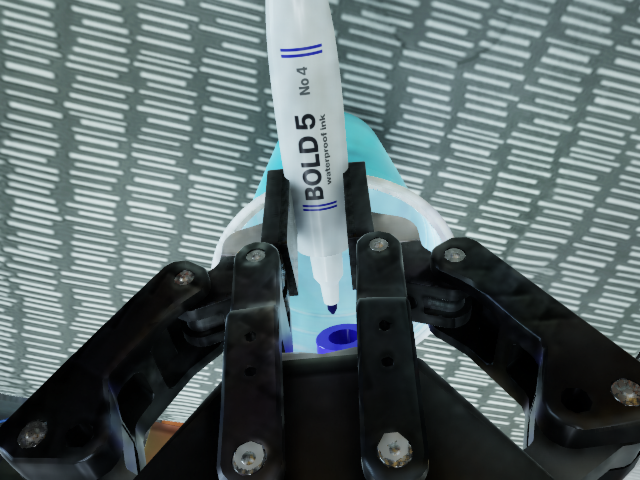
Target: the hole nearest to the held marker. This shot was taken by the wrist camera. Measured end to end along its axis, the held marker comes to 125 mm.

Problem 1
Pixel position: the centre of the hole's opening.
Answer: [343, 337]

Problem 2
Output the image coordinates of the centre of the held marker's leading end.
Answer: [333, 314]

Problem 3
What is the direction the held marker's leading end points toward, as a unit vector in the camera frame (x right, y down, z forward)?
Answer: [0.10, 0.74, 0.66]

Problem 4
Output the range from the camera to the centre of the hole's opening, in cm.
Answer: 22.3 cm

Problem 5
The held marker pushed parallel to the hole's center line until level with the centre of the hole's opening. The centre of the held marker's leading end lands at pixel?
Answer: [334, 330]

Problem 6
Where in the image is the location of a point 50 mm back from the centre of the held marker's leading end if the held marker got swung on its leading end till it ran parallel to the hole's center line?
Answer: [321, 203]

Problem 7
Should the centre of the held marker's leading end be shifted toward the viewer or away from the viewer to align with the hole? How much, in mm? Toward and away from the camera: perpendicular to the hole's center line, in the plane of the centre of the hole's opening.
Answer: Toward, 4.8 mm

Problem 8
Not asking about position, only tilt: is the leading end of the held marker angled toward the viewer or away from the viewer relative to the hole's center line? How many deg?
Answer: Away, 10 deg
